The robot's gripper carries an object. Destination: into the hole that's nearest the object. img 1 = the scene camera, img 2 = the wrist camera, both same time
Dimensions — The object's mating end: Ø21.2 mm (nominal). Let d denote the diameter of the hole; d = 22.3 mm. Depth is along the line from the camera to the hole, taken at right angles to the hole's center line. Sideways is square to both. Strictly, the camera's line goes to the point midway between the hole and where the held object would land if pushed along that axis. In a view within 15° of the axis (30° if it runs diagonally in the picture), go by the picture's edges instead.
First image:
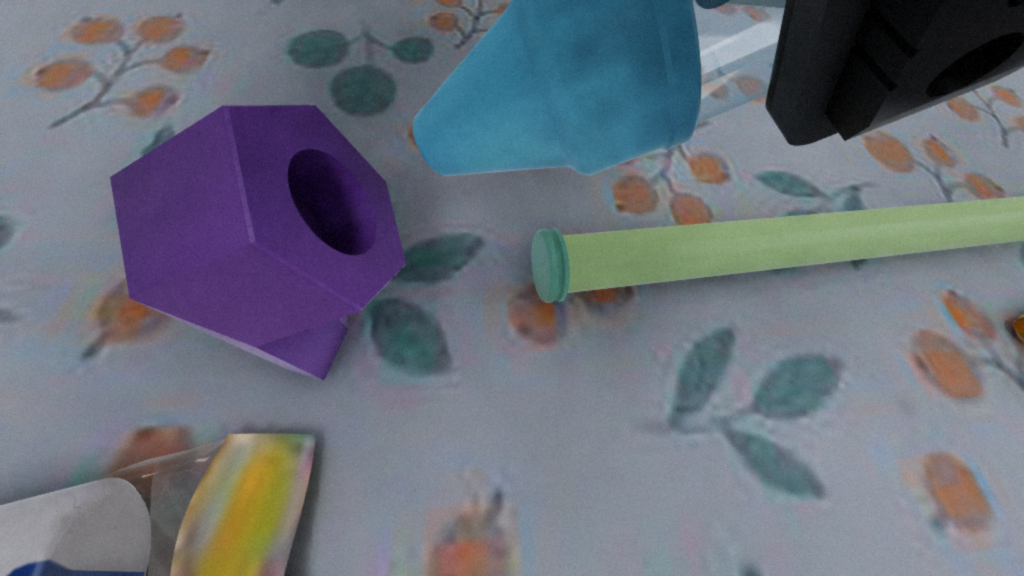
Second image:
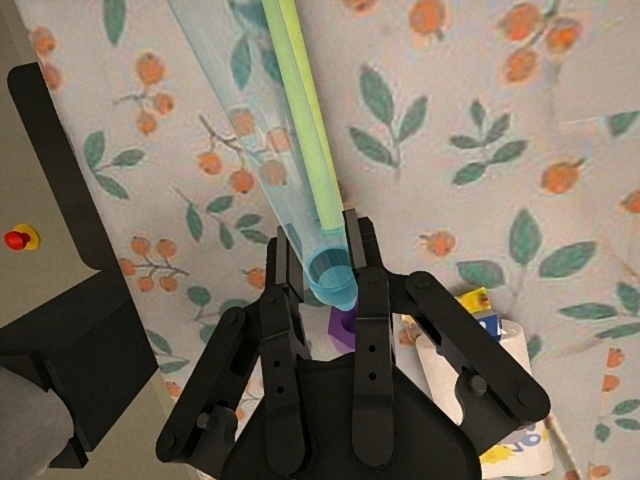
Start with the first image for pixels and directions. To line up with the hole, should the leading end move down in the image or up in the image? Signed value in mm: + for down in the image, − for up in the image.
2
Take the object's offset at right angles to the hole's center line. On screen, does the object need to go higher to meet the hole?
No
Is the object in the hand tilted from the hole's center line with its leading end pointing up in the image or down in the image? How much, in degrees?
1 degree down
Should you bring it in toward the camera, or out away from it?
In toward the camera
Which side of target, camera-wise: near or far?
Far.
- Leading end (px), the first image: [428, 148]
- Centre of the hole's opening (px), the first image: [338, 203]
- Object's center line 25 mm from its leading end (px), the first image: [554, 86]
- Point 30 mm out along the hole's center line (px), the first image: [467, 144]
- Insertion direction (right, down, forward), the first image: [-0.91, 0.29, 0.28]
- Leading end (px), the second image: [346, 303]
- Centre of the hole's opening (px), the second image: [355, 318]
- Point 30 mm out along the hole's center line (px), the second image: [348, 296]
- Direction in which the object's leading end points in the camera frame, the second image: [0.26, 0.65, 0.71]
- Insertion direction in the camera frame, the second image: [0.25, 0.66, 0.71]
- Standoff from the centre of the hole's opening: 22 mm
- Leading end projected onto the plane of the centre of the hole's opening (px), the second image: [352, 320]
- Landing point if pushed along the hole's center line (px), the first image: [336, 191]
